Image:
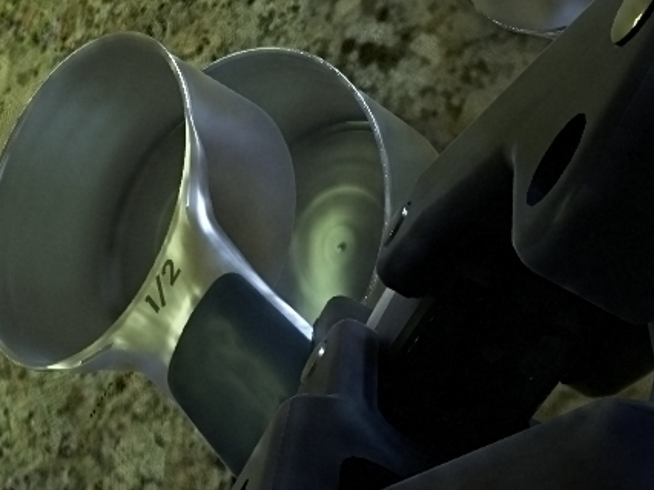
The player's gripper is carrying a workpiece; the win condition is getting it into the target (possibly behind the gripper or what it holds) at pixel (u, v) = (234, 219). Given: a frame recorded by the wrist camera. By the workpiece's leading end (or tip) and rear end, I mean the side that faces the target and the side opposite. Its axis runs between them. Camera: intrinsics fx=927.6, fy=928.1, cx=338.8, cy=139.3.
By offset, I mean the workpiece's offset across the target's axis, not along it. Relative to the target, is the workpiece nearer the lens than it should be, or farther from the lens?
Farther
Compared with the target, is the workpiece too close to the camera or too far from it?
Too far
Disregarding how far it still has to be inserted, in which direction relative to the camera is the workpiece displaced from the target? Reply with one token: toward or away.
away
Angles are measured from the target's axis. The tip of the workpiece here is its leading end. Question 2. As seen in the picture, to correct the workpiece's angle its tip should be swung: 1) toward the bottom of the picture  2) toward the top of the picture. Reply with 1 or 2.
2
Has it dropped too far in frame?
Yes
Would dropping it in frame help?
No
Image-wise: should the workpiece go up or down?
Up
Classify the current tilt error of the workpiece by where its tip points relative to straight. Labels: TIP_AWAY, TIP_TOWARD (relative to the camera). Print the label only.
TIP_TOWARD
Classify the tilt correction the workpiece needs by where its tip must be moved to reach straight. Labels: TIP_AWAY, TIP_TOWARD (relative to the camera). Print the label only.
TIP_AWAY
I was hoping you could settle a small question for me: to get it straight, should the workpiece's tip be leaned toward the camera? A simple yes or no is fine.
No
